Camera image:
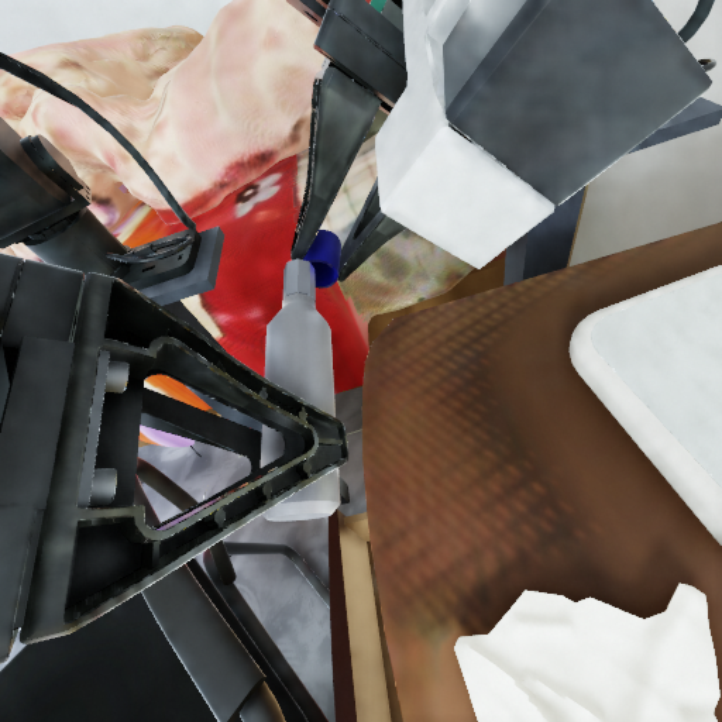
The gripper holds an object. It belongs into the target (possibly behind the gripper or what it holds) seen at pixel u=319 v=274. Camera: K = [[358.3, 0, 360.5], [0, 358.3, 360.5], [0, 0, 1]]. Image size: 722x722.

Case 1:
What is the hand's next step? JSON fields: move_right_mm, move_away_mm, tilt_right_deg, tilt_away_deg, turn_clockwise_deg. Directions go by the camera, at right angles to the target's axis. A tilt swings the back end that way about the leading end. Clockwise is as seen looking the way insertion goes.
{"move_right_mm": 9.1, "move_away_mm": 4.1, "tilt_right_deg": -9, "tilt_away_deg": -4, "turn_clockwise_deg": 0}

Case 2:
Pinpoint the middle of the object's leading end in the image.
(299,269)

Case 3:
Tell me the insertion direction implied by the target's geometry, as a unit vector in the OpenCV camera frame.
[0.04, -0.83, 0.56]

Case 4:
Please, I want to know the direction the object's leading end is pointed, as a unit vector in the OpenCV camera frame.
[-0.08, -0.88, 0.47]

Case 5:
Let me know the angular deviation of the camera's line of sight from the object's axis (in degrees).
47°

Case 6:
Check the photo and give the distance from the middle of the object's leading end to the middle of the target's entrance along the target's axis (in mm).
4.1 mm

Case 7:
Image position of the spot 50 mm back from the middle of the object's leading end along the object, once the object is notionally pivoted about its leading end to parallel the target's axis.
(280,362)

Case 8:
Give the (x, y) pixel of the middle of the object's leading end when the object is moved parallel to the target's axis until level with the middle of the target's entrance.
(300,263)
